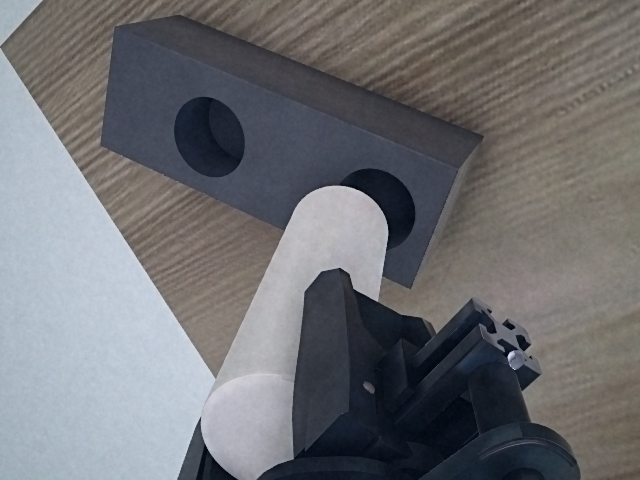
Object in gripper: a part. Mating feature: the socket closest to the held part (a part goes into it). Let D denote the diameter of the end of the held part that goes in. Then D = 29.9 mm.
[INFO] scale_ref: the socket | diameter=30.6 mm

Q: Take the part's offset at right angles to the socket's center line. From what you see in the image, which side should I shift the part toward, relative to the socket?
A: The left
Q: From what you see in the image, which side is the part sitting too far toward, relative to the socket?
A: The right
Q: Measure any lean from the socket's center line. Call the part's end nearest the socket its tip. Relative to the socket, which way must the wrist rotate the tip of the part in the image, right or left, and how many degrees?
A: Right, 14 degrees
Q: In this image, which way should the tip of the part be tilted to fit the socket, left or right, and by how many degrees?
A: Right, 14 degrees
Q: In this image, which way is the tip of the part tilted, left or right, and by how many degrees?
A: Left, 14 degrees
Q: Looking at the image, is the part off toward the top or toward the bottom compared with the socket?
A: It's off toward the top of the image.
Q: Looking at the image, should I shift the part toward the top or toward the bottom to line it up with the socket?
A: Shift it toward the bottom of the image.
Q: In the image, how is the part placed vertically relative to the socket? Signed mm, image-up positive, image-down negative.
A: +7.2 mm
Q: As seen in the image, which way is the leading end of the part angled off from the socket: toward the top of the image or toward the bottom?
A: top
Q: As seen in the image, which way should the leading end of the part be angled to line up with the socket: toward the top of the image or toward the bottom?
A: bottom
